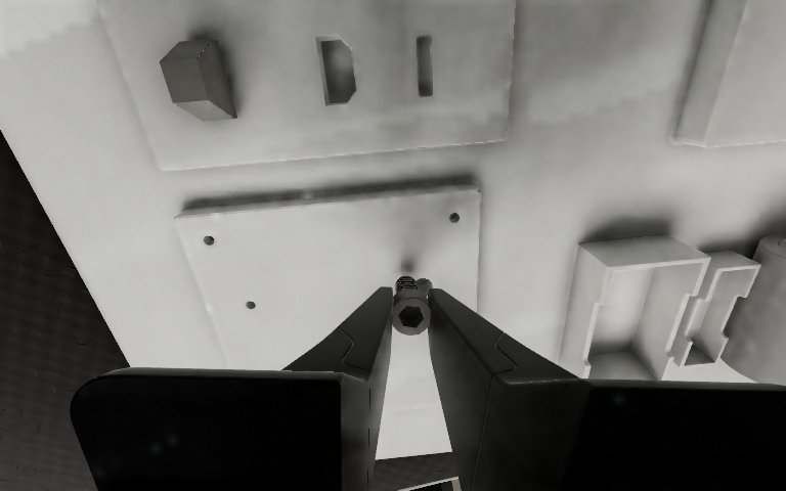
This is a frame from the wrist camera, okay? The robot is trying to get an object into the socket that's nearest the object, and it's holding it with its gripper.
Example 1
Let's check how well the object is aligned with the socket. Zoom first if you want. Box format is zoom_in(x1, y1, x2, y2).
zoom_in(340, 240, 470, 370)
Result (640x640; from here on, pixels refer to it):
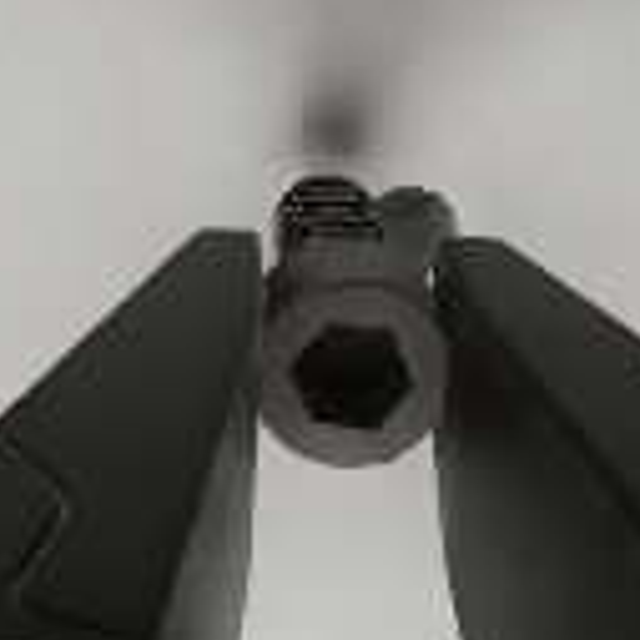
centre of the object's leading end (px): (325, 222)
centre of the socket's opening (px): (405, 235)
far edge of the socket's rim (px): (414, 280)
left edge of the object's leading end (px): (273, 233)
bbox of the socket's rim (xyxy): [352, 189, 459, 280]
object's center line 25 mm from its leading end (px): (347, 353)
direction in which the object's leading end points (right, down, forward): [-0.02, -0.22, 0.98]
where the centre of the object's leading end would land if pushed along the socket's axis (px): (318, 186)

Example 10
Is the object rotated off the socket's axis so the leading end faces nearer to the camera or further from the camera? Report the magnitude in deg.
further, 13°

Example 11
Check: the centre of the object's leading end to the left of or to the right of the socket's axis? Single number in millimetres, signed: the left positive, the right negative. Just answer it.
6.1

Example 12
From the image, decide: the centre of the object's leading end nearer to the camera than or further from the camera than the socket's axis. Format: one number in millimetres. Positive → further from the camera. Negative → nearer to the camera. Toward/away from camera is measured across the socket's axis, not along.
-6.3

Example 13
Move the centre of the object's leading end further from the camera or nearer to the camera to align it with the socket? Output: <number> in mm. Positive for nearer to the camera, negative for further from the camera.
-6.3
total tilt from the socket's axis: 13°
